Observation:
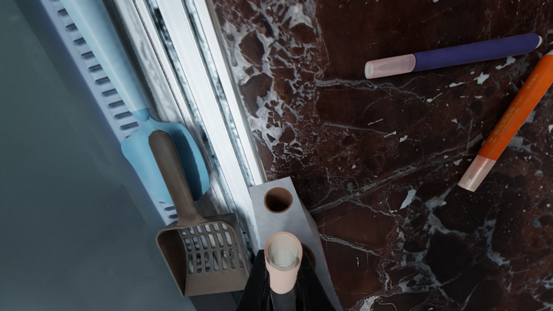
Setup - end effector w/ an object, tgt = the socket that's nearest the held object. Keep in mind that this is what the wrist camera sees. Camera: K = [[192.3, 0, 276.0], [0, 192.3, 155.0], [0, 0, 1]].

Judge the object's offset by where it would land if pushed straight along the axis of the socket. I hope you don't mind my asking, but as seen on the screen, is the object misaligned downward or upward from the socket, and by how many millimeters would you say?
Downward, 9.2 mm
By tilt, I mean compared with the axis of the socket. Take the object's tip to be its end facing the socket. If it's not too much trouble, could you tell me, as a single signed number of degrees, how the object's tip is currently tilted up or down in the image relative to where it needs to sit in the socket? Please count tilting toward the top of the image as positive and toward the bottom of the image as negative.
-4.8°
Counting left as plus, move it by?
-8.3 mm
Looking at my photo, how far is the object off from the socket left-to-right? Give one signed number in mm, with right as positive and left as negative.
-8.3 mm
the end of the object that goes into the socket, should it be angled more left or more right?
right
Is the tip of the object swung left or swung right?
It's swung left.
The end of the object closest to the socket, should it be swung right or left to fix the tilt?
It should be swung right.
